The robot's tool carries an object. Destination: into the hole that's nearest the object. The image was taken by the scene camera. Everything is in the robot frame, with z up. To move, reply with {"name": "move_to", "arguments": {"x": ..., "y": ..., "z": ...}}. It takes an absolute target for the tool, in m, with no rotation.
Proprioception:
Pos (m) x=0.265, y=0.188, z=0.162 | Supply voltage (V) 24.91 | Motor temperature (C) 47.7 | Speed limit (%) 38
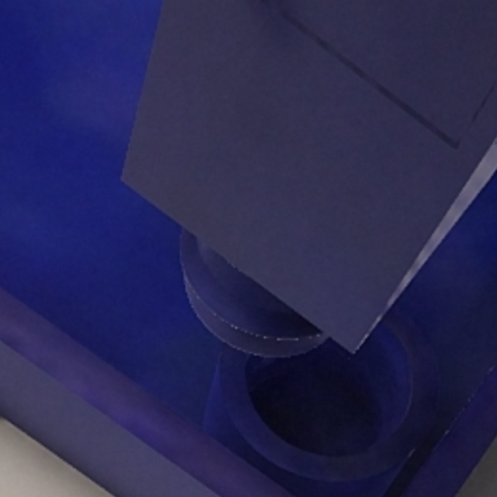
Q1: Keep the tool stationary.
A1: {"name": "move_to", "arguments": {"x": 0.265, "y": 0.188, "z": 0.162}}
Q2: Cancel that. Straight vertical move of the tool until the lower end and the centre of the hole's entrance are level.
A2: {"name": "move_to", "arguments": {"x": 0.265, "y": 0.188, "z": 0.133}}
